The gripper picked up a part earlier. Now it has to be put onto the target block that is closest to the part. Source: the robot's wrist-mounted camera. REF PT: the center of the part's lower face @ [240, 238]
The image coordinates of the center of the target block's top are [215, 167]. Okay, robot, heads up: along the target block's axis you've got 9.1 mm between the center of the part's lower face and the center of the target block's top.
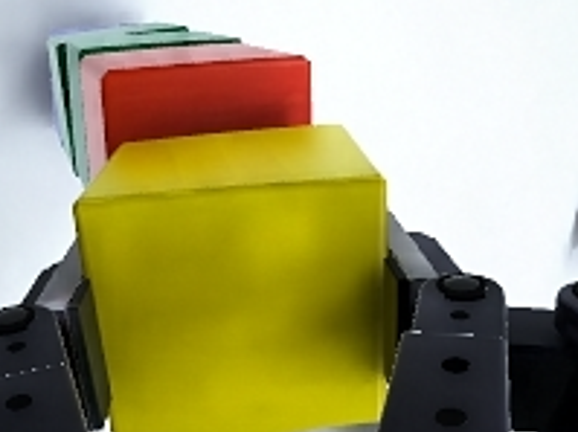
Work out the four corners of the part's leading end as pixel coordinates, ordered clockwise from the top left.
[116, 142], [344, 121], [352, 326], [146, 343]
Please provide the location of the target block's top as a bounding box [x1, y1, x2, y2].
[99, 55, 313, 279]
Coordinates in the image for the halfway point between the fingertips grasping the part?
[239, 263]
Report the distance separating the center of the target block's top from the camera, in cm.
16.5 cm
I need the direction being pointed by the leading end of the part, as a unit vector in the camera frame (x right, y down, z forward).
[0.03, -0.38, 0.92]
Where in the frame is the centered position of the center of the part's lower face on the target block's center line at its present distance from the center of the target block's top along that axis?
[227, 176]
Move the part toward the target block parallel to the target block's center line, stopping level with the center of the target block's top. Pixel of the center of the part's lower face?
[228, 225]
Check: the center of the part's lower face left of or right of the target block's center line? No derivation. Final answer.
right
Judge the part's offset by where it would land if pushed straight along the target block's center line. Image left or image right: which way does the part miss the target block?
Image right
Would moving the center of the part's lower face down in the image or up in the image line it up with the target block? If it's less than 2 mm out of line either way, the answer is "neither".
up
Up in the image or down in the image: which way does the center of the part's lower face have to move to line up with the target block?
up
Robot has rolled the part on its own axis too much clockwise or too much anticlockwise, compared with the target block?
anticlockwise
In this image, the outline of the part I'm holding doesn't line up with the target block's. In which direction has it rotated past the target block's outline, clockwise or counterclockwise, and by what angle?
Counterclockwise, 3°.
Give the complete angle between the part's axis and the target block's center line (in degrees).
17°
